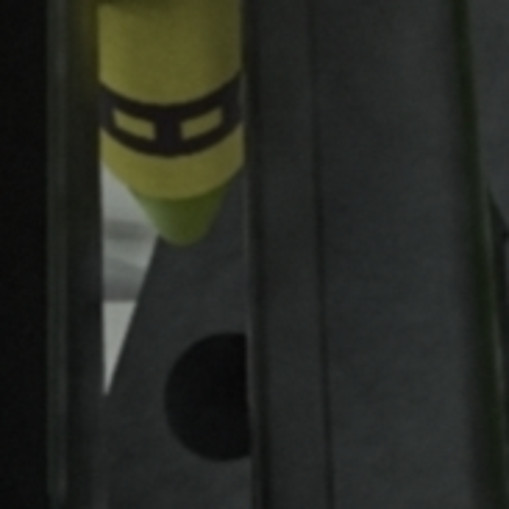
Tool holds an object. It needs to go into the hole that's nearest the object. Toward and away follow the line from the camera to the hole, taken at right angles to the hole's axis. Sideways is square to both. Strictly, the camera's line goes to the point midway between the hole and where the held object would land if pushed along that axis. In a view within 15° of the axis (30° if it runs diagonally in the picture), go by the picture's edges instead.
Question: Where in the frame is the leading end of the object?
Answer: (183, 219)

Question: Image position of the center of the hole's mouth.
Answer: (227, 395)

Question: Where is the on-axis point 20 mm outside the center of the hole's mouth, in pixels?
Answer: (183, 297)

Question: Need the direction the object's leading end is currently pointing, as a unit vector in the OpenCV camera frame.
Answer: [-0.06, 0.53, 0.85]

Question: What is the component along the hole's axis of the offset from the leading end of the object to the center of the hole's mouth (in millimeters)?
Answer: 22.1 mm

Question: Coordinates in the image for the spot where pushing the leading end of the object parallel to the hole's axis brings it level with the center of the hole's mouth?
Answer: (231, 338)

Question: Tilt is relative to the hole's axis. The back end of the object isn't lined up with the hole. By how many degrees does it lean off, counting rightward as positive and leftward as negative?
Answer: +6°

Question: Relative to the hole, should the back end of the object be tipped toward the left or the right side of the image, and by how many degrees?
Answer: Toward the left side, 6 degrees

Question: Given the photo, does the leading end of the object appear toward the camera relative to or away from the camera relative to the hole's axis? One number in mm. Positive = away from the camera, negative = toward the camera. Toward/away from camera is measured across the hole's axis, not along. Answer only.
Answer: +3.2

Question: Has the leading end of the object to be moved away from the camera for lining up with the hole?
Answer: No

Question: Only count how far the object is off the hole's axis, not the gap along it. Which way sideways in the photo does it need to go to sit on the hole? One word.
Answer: left

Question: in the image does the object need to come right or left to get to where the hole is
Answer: left

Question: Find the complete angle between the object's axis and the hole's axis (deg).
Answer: 6 degrees
